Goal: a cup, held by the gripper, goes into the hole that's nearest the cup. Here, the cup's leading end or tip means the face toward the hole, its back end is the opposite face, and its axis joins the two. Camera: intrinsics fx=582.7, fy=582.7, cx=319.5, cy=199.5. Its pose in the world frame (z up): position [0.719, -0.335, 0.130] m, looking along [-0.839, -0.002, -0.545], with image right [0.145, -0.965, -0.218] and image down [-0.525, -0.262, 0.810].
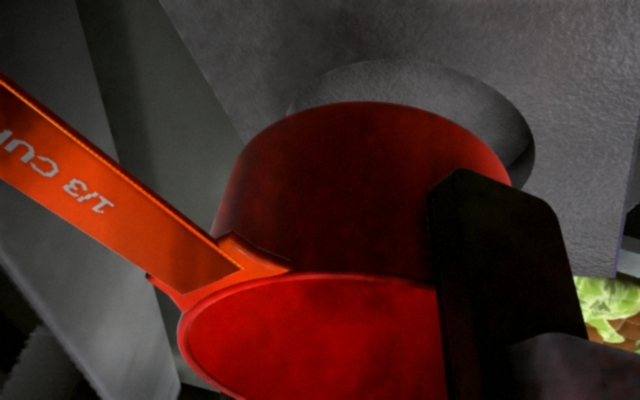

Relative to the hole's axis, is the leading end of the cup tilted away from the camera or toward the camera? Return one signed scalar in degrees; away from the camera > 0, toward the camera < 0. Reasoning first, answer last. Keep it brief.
Leading end at (367, 200)
30 mm back along its center line: (359, 323)
If it were straight, that would be at (340, 326)
The difference has a component of 5.5 px toward the camera
At about 2.0 px/mm, that's 5.5 / 2.0 = 2.8 mm
Its back end leans asin(2.8 / 30) = 5° that way, so its leading end points away from the camera
Final answer: 5

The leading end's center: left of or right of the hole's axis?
Left

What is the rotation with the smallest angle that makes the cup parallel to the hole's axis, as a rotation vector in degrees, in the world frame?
[-6, -6, 0]

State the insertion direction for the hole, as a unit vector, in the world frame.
[0.00, 0.00, -1.00]

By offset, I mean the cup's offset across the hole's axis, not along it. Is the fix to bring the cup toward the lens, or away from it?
Away from the lens, 12.2 mm.

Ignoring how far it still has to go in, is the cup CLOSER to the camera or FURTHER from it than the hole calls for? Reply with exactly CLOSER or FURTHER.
CLOSER

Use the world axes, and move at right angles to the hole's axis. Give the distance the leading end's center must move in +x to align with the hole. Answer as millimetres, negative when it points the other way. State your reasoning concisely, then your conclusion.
Move right ≈ 6.3 mm, along [0.13, -0.99, 0.00]
Move away from the camera ≈ 12.2 mm, along [-0.99, -0.13, 0.00]
x: 6.3 × 0.13 + 12.2 × -0.99 = -11.3 mm
Final answer: -11.3

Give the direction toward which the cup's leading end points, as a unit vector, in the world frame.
[-0.11, 0.10, -0.99]

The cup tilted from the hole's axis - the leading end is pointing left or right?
Left

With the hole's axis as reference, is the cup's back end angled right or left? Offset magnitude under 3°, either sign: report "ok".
Right
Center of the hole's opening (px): (403, 154)
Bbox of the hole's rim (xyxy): [284, 59, 535, 223]
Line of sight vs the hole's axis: 51°
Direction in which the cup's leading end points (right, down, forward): [0.11, -0.77, 0.63]

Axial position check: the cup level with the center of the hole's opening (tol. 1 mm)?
No
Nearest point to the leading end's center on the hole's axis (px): (389, 233)
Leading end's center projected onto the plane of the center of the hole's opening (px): (385, 119)
